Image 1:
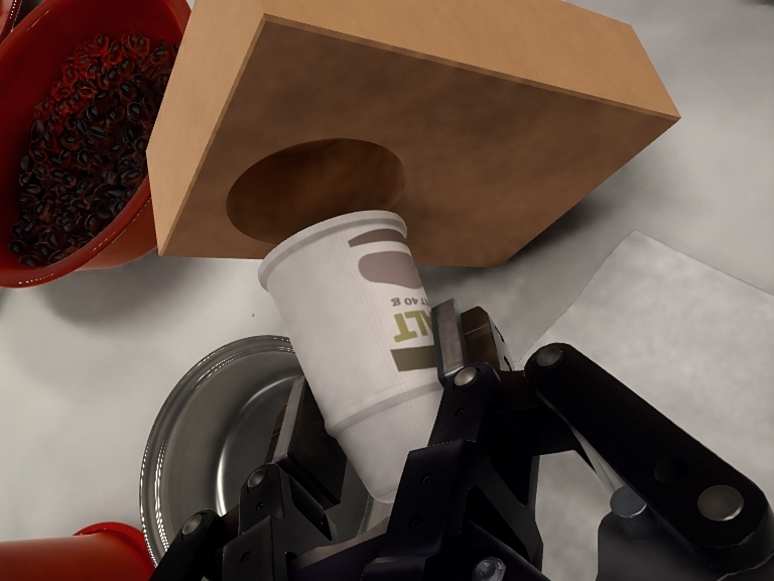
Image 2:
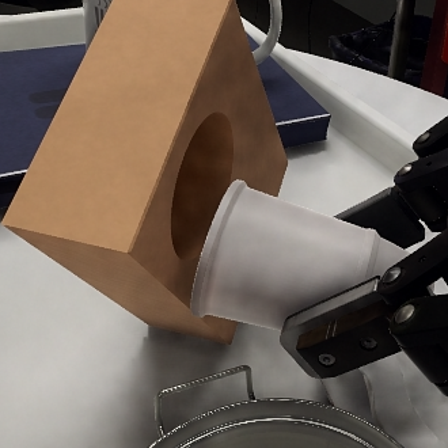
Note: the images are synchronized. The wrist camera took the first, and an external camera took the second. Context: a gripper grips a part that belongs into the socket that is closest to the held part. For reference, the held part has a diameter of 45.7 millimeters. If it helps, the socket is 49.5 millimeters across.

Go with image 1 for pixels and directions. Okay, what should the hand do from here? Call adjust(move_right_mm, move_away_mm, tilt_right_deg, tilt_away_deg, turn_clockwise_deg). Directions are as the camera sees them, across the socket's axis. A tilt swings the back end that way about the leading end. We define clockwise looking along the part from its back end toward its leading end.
adjust(-0.1, -18.9, -7, -6, 0)
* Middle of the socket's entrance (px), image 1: (318, 197)
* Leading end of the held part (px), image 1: (332, 251)
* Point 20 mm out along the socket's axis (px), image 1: (334, 261)
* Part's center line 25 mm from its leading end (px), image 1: (362, 327)
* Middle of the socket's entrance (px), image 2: (205, 185)
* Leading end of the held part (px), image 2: (216, 246)
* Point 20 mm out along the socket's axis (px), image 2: (263, 198)
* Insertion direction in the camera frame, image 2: [-0.97, -0.18, 0.14]
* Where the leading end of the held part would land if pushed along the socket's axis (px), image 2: (196, 241)
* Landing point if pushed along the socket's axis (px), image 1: (327, 231)
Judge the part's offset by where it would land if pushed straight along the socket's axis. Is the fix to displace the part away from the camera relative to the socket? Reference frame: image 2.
No
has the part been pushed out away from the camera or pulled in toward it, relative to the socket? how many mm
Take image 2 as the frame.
pushed out away from the camera, 5.0 mm
